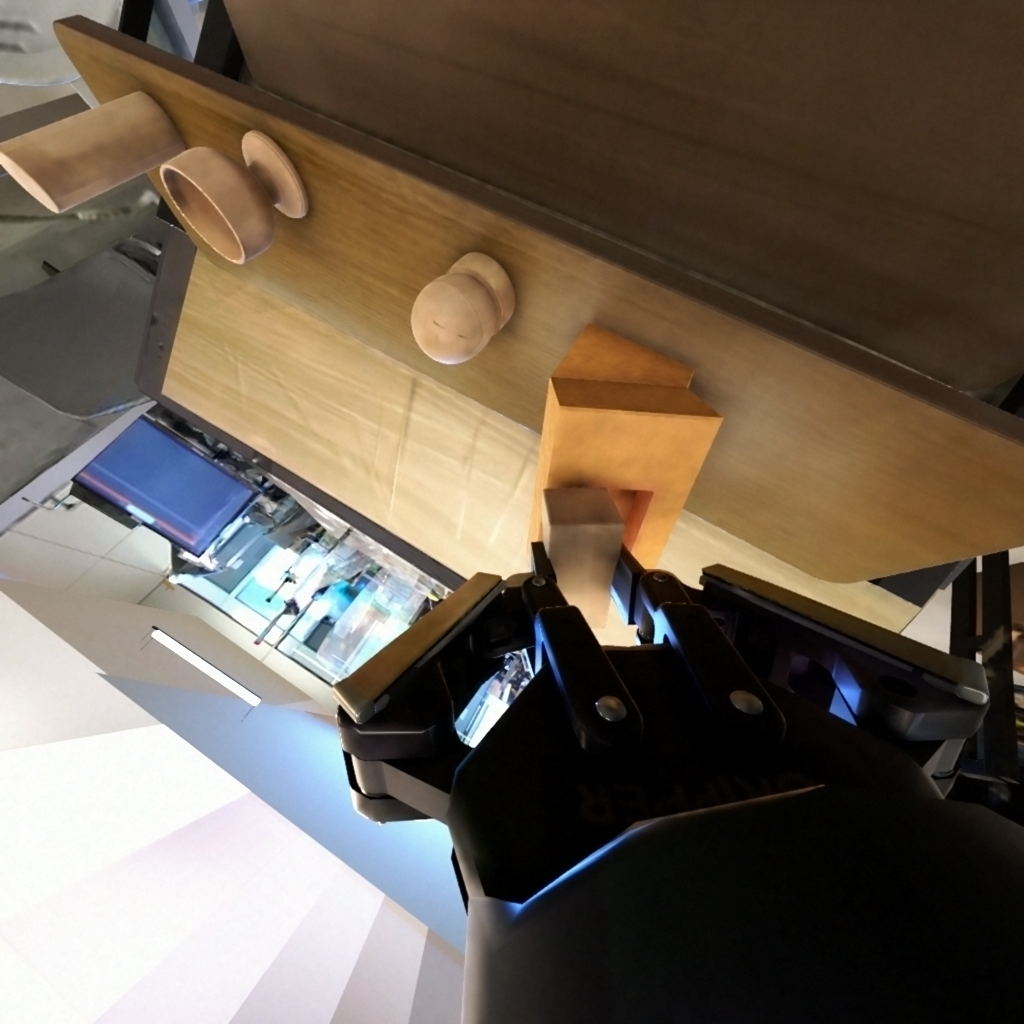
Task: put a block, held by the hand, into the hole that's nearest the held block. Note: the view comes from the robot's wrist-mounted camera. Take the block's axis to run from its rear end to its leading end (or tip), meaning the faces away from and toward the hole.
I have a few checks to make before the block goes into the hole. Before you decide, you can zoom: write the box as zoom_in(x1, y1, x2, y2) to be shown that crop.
zoom_in(450, 300, 760, 610)
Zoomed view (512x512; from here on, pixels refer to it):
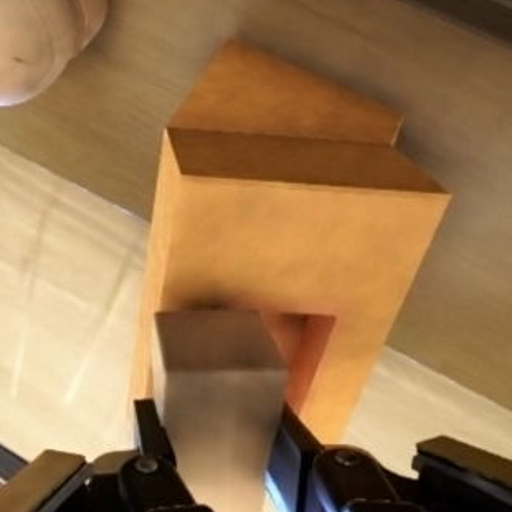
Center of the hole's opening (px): x=254, y=396
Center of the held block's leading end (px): x=197, y=398
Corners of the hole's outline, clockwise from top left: x=223, y=308, x=338, y=315, x=279, y=466, x=186, y=462
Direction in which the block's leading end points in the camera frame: [-0.03, -0.54, 0.84]
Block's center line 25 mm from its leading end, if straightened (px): x=211, y=462
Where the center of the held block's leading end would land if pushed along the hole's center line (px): x=192, y=373
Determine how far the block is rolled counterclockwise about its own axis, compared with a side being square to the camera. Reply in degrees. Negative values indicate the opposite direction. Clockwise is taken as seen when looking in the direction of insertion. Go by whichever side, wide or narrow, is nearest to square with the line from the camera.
-16
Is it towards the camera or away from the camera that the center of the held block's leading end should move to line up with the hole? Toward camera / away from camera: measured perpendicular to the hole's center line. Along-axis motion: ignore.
Away
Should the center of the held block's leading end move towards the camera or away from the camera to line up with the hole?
Away
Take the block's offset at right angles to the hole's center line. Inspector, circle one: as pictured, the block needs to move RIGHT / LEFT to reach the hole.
Right
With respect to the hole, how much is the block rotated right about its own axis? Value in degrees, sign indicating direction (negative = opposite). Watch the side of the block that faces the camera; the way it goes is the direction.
-5
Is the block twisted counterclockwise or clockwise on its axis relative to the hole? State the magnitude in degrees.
Counterclockwise, 5°
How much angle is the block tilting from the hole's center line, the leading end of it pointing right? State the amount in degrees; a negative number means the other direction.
-2
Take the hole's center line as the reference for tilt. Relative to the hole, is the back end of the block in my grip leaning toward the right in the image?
Yes
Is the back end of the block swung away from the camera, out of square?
No
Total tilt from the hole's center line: 4°
